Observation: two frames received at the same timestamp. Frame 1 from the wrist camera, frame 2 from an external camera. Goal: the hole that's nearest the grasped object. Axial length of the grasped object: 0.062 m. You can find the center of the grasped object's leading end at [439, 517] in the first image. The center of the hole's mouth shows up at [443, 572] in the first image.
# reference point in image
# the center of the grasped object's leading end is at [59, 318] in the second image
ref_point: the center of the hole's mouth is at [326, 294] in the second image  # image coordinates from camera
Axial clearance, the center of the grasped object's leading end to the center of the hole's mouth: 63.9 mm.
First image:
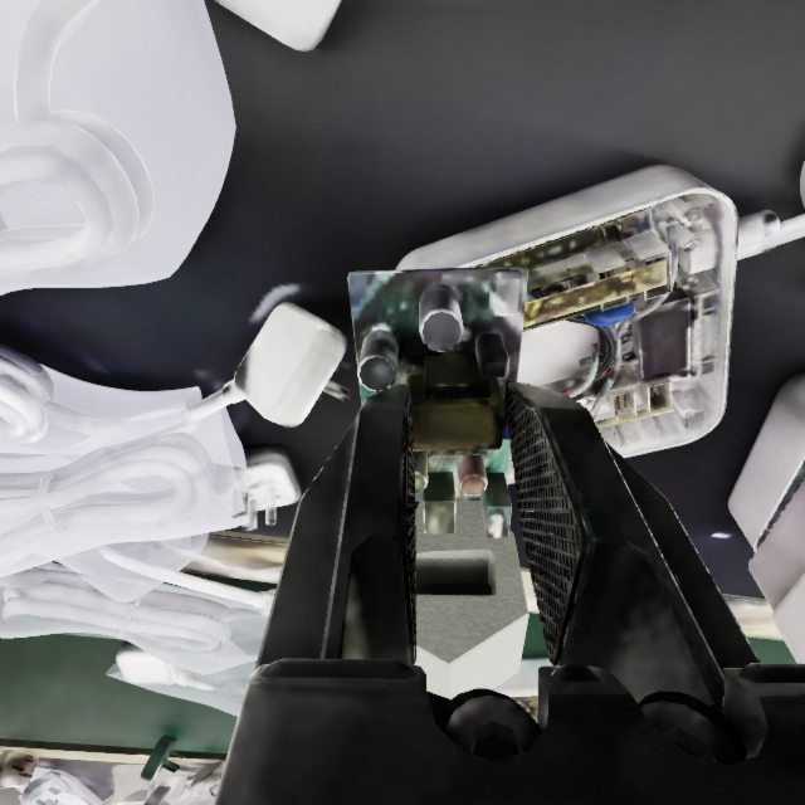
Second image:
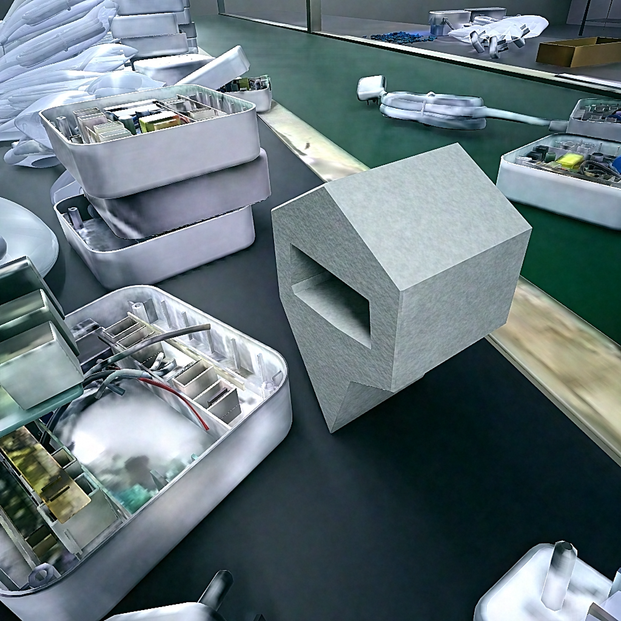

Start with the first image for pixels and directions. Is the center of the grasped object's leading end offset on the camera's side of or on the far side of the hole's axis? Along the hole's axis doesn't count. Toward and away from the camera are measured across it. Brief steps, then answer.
The first image: leading end at [439, 517], hole at [443, 572]
The second image: leading end at [59, 318], hole at [326, 294]
Let g be the gap along the axis, d the offset away from the first image's camera, and s the offset to the right in the first image
s ≈ -0.5 mm
In the first image it looks 13.1 mm out along the axis: 0.51 g + 0.86 d = 13.1
In the second image it looks 48.7 mm out along the axis: 0.88 g + 0.31 d + 0.37 s = 48.7
Solving: g = 63.4 mm, d = -22.4 mm
Answer: camera's side
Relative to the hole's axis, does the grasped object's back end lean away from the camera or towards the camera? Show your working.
If it were straight, the grasped object would be seen about 36° from end-on
It's seen about 43° from end-on
Its back end leans 43 - 36 = 7° away from the camera, so its leading end points towards the camera
Answer: away
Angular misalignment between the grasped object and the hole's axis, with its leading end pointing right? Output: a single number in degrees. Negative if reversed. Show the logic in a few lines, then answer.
Leading end at [439, 517]
50 mm back along its center line: [439, 338]
If it were straight, that would be at [430, 354]
The difference has a component of 9.9 px right
At about 5.22 px/mm, that's 9.9 / 5.22 = 1.9 mm
Its back end leans asin(1.9 / 50) = 2° that way, so its leading end points left
Answer: -2
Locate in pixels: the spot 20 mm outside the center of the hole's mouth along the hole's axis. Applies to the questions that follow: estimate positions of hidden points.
[442, 541]
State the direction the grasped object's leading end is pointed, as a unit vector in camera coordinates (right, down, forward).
[0.04, 0.84, 0.55]
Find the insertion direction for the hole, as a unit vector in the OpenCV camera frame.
[0.08, 0.76, 0.64]
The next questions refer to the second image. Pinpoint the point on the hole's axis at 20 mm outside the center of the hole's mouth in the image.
[266, 321]
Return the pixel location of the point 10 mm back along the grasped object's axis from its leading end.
[4, 342]
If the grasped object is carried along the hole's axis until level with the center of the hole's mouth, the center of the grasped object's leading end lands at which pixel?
[326, 223]
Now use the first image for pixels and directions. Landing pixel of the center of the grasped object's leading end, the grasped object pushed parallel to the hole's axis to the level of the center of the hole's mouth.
[445, 633]
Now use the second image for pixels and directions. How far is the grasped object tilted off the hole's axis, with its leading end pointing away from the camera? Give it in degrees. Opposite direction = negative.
-6
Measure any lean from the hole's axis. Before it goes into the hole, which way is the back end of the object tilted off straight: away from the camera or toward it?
The back end is tilted 6° away from the camera.
